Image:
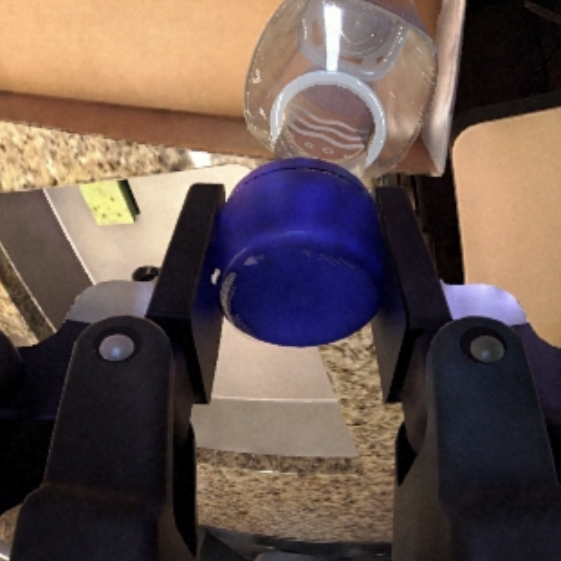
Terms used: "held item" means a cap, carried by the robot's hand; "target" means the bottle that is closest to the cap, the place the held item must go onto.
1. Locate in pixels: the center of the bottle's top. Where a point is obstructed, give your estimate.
(319, 158)
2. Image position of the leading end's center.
(300, 219)
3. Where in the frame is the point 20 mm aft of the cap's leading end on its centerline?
(298, 295)
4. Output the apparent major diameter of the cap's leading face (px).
150 px
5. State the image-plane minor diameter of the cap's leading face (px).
117 px
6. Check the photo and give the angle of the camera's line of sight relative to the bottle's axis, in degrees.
29°
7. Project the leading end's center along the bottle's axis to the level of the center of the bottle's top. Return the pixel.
(318, 156)
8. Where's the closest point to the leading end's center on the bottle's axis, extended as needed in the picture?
(301, 221)
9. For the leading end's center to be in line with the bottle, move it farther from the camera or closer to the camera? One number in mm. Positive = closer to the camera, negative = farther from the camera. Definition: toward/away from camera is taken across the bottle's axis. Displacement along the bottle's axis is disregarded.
-0.4
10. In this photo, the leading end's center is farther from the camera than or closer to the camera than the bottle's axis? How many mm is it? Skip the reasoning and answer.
Closer, 0.4 mm
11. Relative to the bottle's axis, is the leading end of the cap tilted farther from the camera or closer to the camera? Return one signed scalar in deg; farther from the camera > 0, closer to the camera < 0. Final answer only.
-1
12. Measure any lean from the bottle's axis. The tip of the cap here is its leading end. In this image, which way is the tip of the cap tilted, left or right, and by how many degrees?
Left, 9 degrees
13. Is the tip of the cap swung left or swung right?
It's swung left.
